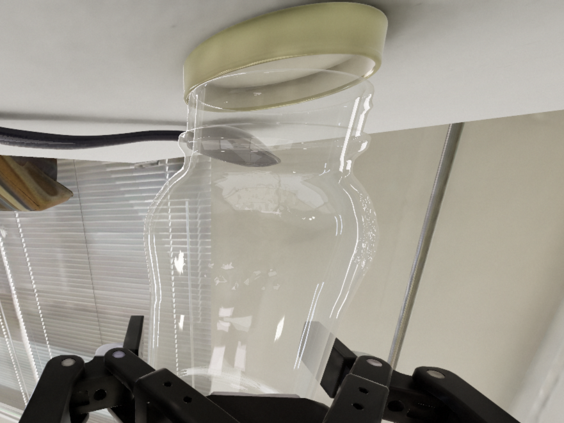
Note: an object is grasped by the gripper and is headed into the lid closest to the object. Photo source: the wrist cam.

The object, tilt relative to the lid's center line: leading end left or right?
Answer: Right
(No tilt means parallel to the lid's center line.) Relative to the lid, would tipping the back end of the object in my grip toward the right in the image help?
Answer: Yes
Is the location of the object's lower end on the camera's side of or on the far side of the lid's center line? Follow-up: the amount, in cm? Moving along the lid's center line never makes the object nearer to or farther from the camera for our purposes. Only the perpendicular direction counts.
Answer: Camera's side, 1.1 cm
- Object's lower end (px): x=274, y=95
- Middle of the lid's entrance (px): x=272, y=90
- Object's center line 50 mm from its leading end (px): x=249, y=241
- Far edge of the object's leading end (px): x=272, y=112
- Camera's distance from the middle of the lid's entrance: 14.2 cm
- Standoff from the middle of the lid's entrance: 0.4 cm
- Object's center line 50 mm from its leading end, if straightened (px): x=264, y=241
